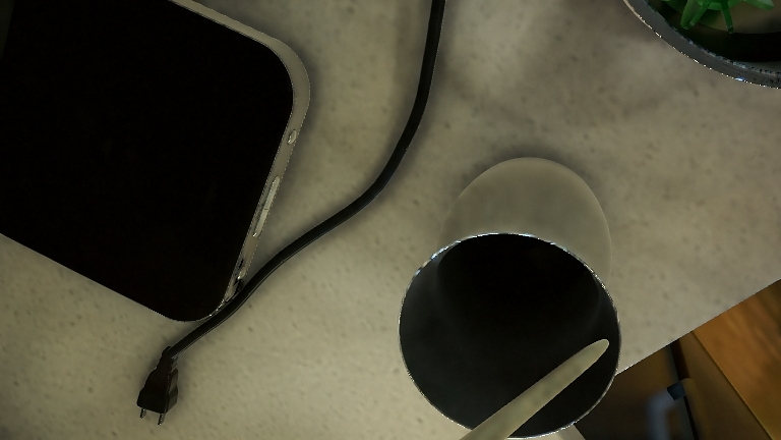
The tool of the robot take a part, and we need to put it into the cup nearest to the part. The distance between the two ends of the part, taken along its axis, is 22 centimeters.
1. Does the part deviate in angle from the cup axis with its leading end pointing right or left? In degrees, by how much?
right, 20 degrees
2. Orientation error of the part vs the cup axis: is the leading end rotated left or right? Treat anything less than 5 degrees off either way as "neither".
right
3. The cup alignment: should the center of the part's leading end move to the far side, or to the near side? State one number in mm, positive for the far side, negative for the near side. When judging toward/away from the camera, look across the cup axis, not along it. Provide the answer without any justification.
11
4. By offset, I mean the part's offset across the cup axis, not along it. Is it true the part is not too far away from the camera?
Yes
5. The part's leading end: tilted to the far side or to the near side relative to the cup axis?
far side
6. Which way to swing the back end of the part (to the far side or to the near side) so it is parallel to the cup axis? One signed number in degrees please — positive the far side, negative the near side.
7
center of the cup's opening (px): [505, 338]
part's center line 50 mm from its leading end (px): [548, 386]
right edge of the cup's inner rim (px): [619, 348]
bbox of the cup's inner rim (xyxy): [400, 234, 618, 436]
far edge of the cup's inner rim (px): [501, 436]
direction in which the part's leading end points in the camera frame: [0.54, -0.10, 0.83]
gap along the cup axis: 22 mm
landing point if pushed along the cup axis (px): [603, 317]
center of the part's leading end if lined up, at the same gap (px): [500, 364]
